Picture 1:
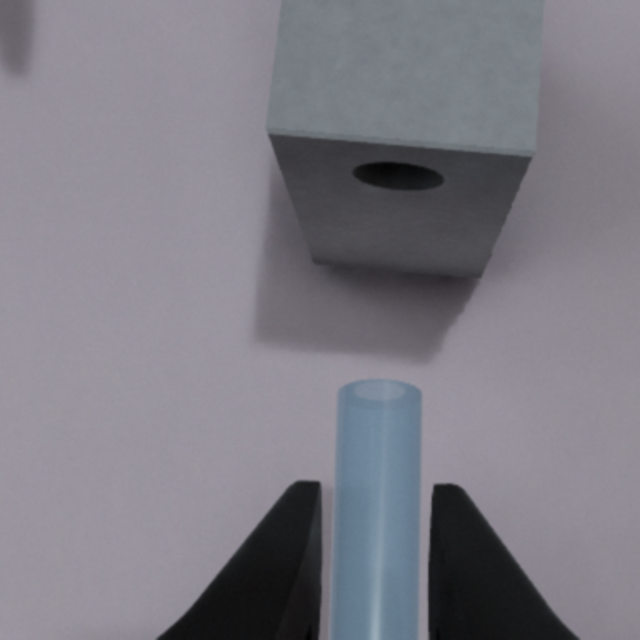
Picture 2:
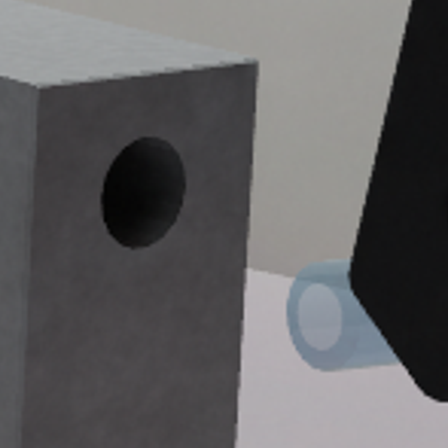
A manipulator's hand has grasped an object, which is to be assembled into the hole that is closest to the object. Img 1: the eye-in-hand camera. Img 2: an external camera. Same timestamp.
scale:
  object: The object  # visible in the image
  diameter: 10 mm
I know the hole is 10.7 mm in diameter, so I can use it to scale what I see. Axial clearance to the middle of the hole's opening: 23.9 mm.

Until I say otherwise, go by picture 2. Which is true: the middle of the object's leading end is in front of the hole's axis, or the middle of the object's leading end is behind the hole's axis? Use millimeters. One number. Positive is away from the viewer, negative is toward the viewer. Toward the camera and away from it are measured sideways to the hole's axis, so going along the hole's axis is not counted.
2.0

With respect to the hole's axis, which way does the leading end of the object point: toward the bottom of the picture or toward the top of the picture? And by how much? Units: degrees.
Down, 16.6°

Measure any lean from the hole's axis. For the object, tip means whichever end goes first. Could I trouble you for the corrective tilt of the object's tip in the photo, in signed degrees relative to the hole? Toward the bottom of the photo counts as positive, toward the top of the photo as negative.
-16.6°

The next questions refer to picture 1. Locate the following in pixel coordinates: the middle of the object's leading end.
(379,391)

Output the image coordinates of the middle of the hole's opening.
(398,176)

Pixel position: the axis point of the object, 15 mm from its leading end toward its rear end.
(376,521)

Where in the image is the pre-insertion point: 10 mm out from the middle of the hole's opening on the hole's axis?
(390,261)

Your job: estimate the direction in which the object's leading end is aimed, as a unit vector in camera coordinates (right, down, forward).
[0.00, -0.87, 0.50]

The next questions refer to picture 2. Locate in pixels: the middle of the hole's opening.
(143,192)

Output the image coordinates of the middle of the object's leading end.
(319,316)

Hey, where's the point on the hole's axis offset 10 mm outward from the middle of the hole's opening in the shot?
(217,213)

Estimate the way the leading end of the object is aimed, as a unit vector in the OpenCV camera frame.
[-0.70, 0.11, 0.70]

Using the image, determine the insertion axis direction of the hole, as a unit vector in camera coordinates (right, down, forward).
[-0.66, -0.17, 0.73]

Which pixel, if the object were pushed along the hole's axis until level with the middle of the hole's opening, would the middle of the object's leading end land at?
(139,263)

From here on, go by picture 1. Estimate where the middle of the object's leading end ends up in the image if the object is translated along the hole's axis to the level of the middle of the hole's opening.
(397,193)

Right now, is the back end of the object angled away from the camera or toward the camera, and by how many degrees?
Toward the camera, 16.2 degrees
